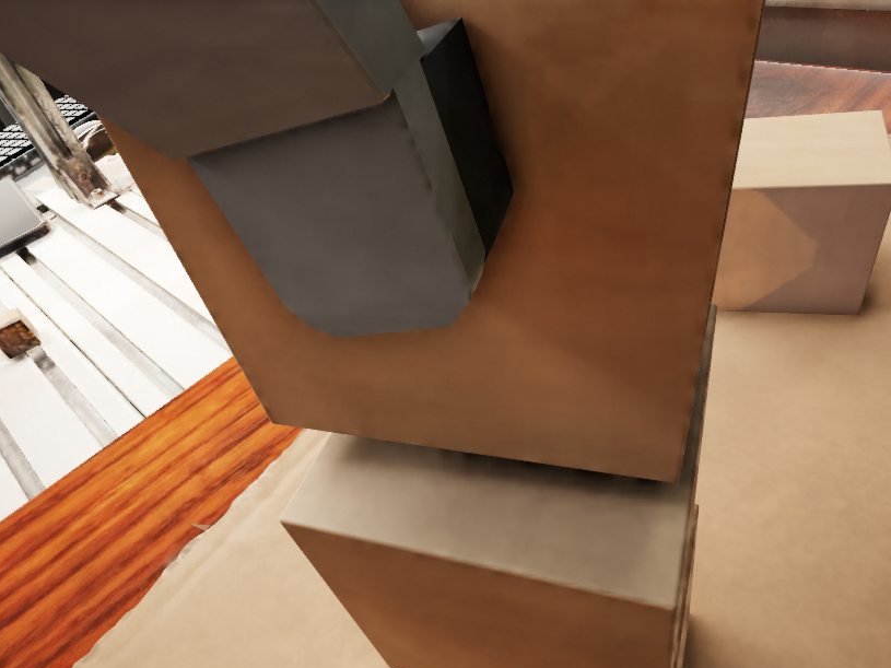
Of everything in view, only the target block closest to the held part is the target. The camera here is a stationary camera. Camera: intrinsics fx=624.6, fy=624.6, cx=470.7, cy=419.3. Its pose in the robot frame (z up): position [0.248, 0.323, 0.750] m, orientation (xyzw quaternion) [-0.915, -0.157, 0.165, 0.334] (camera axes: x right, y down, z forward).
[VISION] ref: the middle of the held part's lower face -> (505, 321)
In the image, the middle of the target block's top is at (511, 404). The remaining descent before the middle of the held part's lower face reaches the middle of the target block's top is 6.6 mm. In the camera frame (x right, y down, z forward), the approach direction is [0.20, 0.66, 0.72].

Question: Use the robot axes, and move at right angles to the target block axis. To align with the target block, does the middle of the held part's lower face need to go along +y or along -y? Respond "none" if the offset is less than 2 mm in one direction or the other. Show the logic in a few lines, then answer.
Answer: Move right ≈ -1.9 mm, along [0.87, 0.49, 0.00]
Move farther from the camera ≈ -13.2 mm, along [-0.49, 0.87, 0.00]
y: -1.9 × 0.49 + -13.2 × 0.87 = -12.4 mm
Answer: -y
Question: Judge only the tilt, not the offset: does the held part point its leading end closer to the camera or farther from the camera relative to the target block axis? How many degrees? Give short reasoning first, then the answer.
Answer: Leading end at (505, 321)
30 mm back along its center line: (483, 148)
If it were straight, that would be at (470, 149)
The difference has a component of 1.6 px closer to the camera
At about 3.21 px/mm, that's 1.6 / 3.21 = 0.5 mm
Its top leans asin(0.5 / 30) = 1° that way, so its leading end points farther from the camera
Answer: 1° farther
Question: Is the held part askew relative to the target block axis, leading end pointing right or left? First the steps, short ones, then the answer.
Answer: Leading end at (505, 321)
30 mm back along its center line: (483, 148)
If it were straight, that would be at (470, 149)
The difference has a component of 13.1 px right
At about 7.43 px/mm, that's 13.1 / 7.43 = 1.8 mm
Its top leans asin(1.8 / 30) = 3° that way, so its leading end points left
Answer: Left
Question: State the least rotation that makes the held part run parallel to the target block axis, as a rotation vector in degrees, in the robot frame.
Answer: [1, -3, 0]
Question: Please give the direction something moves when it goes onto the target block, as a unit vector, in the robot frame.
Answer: [0.00, 0.00, -1.00]
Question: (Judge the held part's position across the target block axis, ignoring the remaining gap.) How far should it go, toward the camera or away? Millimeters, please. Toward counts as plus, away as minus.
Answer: +13.2 mm
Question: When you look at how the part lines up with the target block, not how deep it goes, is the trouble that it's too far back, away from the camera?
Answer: Yes
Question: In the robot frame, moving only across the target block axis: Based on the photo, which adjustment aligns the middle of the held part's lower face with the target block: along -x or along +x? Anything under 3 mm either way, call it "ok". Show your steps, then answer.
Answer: Move right ≈ -1.9 mm, along [0.87, 0.49, 0.00]
Move farther from the camera ≈ -13.2 mm, along [-0.49, 0.87, 0.00]
x: -1.9 × 0.87 + -13.2 × -0.49 = 4.8 mm
Answer: +x
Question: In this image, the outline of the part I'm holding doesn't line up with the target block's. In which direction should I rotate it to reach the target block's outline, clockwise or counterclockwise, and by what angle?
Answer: Clockwise, 2°.
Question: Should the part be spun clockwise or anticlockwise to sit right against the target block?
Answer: clockwise
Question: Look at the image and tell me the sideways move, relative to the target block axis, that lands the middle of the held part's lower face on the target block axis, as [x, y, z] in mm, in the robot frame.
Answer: [4.9, -12.4, 0.0]
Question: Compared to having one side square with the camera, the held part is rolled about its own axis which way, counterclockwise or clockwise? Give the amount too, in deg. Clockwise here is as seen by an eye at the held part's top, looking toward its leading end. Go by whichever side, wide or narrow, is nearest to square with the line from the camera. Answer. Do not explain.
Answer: 19° clockwise
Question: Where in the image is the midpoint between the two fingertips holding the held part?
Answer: (515, 119)
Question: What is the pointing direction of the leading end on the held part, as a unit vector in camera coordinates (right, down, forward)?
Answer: [0.14, 0.66, 0.74]
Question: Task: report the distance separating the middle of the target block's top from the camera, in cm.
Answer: 10.2 cm
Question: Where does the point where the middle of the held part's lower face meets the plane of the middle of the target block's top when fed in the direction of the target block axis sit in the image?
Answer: (511, 350)
